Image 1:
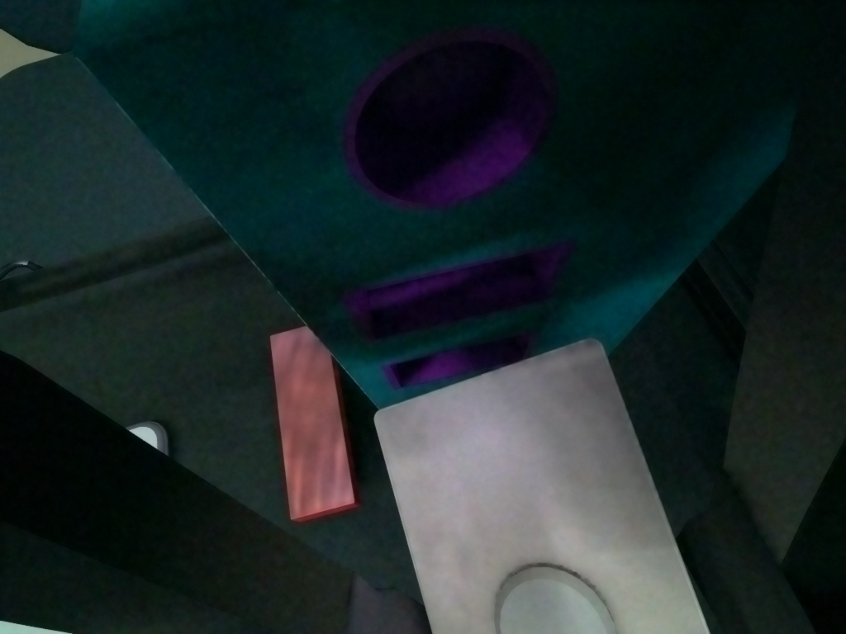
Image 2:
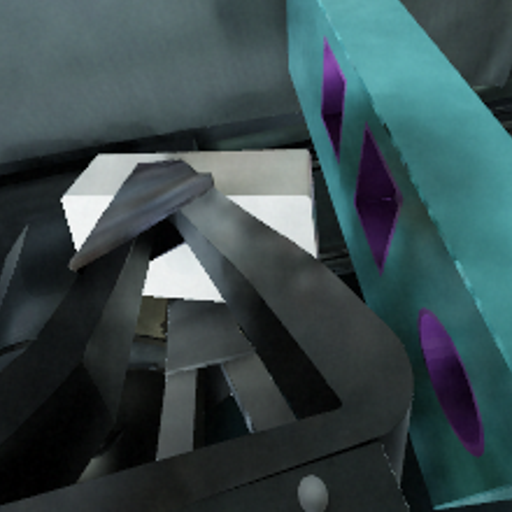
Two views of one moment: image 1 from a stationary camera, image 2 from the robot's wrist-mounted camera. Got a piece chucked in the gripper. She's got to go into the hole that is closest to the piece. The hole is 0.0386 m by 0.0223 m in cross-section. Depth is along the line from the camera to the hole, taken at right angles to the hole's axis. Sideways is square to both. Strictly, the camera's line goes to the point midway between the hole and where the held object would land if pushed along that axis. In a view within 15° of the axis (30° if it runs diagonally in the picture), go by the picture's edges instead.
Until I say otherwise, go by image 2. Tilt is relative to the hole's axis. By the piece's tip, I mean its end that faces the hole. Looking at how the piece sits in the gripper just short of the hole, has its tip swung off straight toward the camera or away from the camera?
Its tip has swung 8.6° toward the camera.
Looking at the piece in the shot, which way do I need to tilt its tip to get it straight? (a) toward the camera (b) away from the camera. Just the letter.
b
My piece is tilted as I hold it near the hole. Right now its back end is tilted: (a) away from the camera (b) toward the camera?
a
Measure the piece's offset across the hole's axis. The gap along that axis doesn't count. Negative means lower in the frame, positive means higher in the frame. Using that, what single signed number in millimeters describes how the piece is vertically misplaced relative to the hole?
-4.7 mm
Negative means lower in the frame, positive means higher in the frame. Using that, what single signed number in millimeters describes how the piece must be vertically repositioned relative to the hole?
+4.7 mm
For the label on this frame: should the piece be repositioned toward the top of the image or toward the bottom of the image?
Top
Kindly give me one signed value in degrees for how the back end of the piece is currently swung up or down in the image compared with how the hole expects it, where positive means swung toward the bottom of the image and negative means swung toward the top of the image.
-9.8°
